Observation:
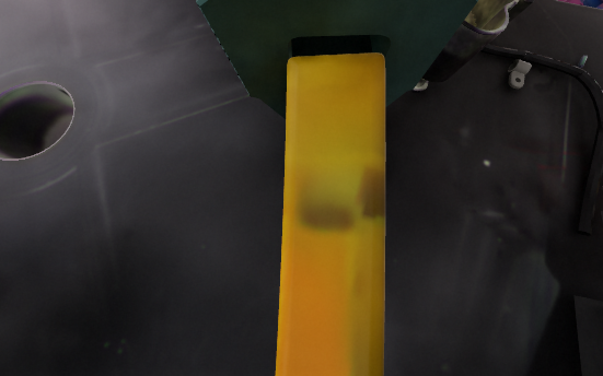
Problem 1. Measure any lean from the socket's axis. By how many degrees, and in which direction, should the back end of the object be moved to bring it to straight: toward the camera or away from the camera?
10°, toward the camera
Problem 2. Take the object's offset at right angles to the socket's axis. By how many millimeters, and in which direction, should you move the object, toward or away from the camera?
1.6 mm away from the camera
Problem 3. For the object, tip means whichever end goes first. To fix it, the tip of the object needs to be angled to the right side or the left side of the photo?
It needs to be angled to the left side.
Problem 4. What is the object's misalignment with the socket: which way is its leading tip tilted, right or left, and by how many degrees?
Right, 9 degrees
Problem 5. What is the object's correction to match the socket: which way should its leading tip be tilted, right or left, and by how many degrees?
Left, 9 degrees
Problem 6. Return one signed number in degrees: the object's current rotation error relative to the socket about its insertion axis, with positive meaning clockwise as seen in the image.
-8
